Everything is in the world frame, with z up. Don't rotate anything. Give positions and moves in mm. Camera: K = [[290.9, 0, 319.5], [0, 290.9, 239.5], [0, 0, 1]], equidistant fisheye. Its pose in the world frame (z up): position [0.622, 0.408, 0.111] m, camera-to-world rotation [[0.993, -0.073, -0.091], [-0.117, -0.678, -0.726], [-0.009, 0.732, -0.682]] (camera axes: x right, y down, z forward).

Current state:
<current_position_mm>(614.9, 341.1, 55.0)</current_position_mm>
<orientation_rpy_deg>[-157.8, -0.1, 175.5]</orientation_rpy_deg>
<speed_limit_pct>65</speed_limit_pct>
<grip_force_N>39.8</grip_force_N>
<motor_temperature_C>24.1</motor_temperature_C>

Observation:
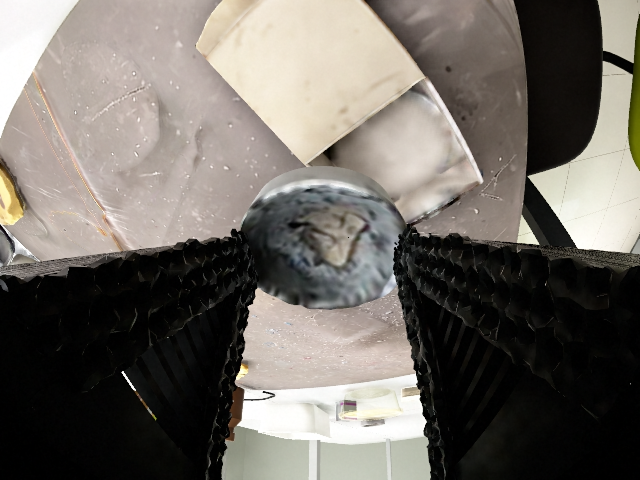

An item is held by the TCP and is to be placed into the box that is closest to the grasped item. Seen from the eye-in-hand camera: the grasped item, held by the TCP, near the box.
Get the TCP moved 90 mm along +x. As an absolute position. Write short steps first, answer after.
Now at (614.9, 341.1, 55.0)
Move by (90.0, 0.0, 0.0)
x: 614.9 + 90.0 = 704.9
y: 341.1 + 0.0 = 341.1
z: 55.0 + 0.0 = 55.0
Answer: (704.9, 341.1, 55.0)
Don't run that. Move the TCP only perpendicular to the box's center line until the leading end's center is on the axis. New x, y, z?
(644.2, 345.1, 55.0)
